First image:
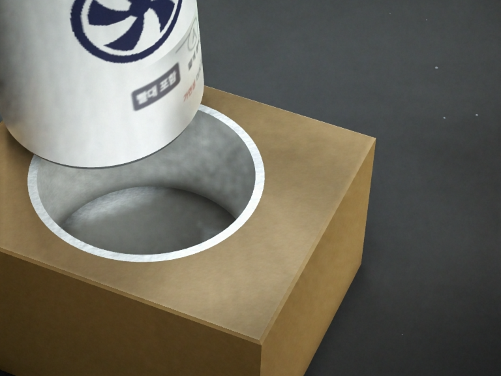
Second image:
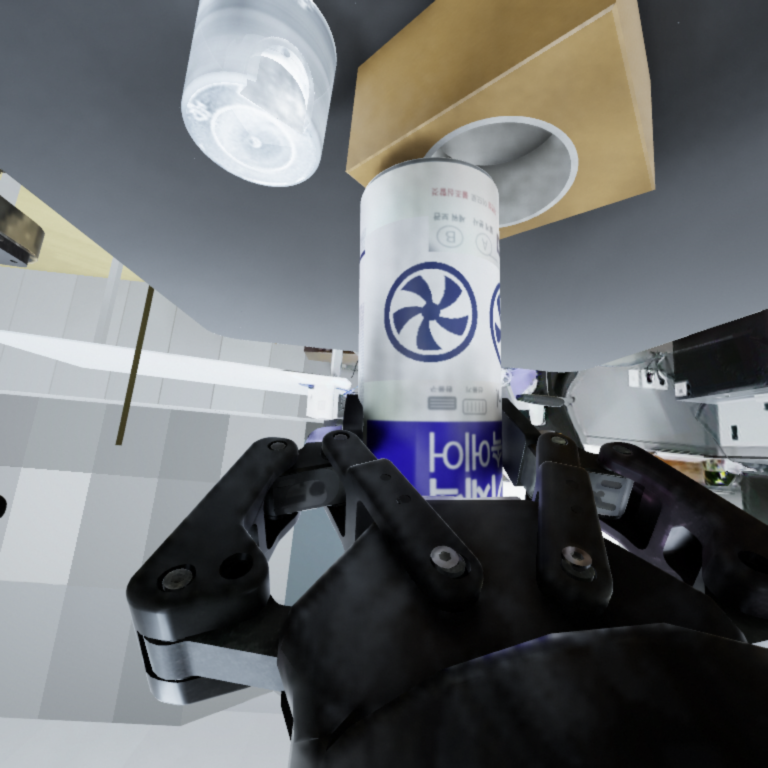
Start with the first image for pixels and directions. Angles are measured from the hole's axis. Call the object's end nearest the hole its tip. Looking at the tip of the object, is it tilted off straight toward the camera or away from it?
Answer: Away

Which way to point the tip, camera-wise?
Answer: Toward the camera.

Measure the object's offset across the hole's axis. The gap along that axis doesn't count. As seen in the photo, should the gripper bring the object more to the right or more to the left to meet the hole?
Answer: It should bring it more to the right.

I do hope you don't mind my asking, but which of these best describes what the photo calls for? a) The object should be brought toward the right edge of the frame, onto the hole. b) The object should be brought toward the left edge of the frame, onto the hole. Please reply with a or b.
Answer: a

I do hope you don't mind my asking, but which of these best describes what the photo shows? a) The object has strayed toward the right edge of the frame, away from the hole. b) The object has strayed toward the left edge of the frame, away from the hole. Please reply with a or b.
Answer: b

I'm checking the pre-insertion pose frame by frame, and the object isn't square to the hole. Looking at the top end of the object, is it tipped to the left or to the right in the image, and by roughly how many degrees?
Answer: To the left, about 4°

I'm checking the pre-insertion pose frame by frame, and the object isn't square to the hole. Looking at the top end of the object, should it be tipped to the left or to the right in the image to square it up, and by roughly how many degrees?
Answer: To the right, about 4°

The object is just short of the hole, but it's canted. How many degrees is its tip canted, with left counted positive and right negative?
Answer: -4°

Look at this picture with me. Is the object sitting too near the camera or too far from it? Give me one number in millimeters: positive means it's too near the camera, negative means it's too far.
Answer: -25.3 mm

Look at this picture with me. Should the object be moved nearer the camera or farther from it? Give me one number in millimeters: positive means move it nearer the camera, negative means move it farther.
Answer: +25.3 mm
